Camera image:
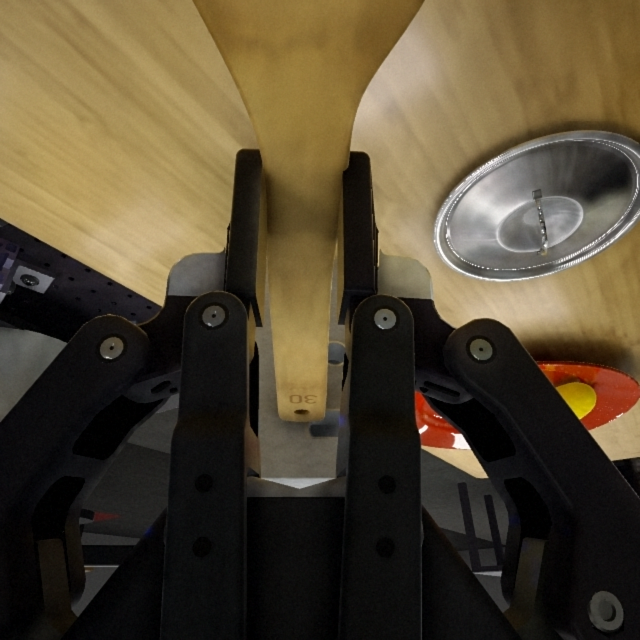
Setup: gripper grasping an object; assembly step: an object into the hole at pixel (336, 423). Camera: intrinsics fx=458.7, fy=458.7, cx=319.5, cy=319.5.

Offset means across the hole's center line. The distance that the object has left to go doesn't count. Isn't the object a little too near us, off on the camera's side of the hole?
No
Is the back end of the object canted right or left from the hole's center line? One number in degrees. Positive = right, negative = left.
0
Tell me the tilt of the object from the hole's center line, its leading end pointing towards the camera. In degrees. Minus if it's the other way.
1
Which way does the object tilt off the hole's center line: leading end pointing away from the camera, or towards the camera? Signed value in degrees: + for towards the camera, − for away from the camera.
1
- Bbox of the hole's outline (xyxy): [309, 410, 363, 437]
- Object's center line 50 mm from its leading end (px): [301, 374]
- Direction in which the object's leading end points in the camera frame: [-0.03, 0.54, 0.84]
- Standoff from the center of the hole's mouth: 0.7 mm
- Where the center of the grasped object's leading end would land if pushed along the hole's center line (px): [302, 415]
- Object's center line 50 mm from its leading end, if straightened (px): [301, 376]
